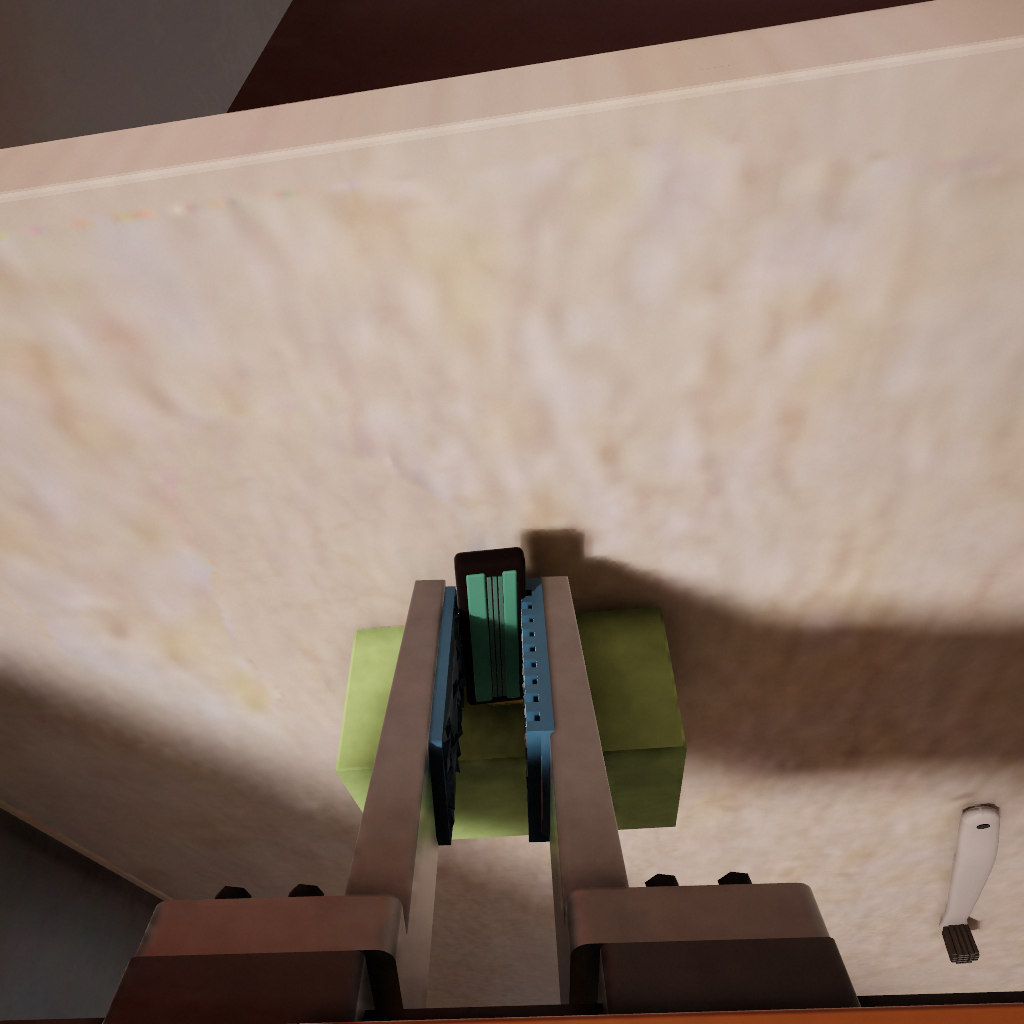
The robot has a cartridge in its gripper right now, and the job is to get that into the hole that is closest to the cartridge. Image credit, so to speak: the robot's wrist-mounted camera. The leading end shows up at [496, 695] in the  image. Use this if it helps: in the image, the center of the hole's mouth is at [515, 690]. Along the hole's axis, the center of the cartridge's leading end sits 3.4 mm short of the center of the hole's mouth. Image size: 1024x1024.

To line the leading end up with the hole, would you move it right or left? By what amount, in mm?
right, 4.3 mm
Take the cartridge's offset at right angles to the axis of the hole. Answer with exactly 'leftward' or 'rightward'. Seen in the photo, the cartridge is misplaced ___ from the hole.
leftward
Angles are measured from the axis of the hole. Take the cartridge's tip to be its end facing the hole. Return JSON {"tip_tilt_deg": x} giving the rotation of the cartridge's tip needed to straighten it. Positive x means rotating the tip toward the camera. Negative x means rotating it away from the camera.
{"tip_tilt_deg": -7}
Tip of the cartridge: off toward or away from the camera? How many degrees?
Toward, 7°
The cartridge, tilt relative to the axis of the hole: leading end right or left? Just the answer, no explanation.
left
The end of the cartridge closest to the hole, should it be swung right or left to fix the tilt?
It should be swung right.
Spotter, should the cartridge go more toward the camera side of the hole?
No
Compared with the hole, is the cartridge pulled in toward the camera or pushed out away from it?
Pulled in
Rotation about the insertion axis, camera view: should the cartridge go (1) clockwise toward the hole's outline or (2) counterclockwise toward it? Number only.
1
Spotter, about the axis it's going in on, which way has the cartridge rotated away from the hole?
Counterclockwise
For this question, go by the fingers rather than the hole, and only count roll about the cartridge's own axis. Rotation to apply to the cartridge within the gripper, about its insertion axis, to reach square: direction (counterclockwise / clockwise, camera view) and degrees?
clockwise, 6°
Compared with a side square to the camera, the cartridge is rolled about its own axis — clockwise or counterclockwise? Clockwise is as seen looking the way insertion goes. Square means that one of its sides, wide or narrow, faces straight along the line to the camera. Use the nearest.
counterclockwise
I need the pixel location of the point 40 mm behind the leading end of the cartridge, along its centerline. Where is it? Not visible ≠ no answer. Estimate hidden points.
[489, 555]
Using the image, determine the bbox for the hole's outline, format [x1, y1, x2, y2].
[484, 676, 547, 703]
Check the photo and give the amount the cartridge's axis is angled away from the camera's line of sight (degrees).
37°
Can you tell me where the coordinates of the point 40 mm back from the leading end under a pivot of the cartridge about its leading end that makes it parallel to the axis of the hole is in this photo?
[468, 581]
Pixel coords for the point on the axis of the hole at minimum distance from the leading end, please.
[514, 682]
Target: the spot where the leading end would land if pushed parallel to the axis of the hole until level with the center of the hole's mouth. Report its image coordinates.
[498, 703]
